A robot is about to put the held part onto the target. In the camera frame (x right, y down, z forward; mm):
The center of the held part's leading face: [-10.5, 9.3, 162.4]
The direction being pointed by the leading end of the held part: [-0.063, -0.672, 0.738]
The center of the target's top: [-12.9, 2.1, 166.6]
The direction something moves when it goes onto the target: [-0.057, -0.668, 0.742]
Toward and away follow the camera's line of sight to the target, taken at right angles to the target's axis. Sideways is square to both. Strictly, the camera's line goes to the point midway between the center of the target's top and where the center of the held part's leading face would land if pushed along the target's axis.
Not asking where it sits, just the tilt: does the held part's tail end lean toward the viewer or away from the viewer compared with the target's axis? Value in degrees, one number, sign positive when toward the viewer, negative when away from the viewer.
0

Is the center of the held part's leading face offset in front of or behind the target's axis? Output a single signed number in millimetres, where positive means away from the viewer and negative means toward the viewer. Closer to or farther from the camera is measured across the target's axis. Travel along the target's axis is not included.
2

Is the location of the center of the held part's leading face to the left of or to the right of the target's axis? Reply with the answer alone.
Right
